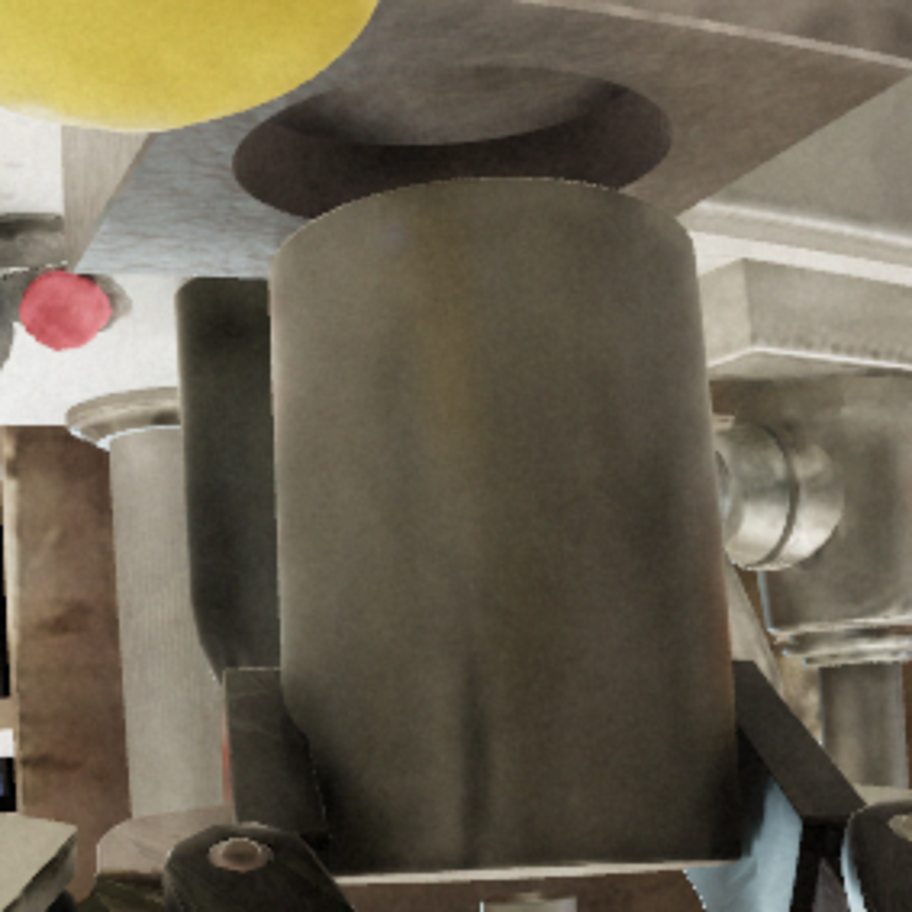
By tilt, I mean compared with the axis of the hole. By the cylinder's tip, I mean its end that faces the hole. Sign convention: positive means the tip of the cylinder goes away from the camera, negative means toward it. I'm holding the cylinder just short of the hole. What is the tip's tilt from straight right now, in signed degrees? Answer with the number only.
5

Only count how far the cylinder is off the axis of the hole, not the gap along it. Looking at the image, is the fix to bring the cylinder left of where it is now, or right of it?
The fix is to bring it left.
